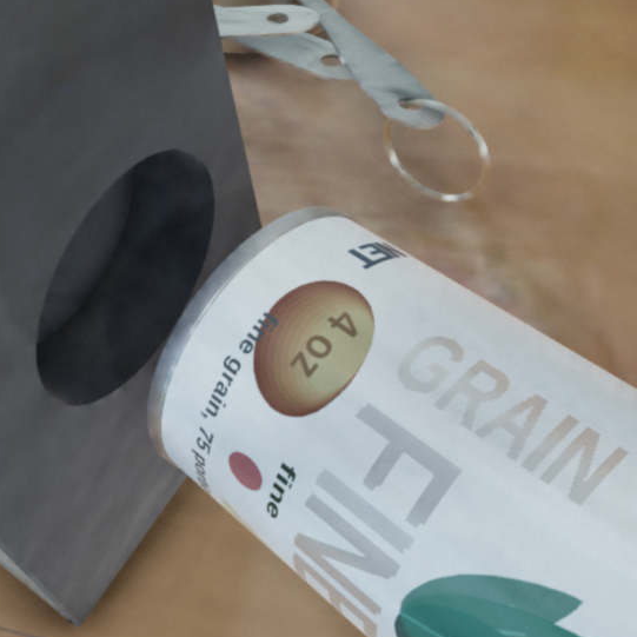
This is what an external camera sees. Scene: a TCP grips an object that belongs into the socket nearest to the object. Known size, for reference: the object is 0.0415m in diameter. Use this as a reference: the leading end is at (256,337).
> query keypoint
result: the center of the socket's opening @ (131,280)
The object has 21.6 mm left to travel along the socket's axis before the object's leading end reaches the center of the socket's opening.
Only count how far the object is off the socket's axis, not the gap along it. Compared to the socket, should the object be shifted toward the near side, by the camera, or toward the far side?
Toward the far side, 1 mm.
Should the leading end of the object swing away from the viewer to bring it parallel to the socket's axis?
no
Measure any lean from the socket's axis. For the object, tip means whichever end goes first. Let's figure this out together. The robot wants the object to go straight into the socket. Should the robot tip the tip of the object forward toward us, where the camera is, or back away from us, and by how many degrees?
Forward toward us, 6 degrees.
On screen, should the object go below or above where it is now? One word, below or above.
below
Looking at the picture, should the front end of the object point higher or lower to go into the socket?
lower
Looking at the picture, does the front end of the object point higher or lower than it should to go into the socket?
higher
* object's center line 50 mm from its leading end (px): (606,594)
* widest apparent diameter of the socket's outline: 283 px
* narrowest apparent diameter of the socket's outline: 131 px
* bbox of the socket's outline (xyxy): [36, 149, 214, 405]
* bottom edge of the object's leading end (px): (171,459)
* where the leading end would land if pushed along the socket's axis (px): (133,270)
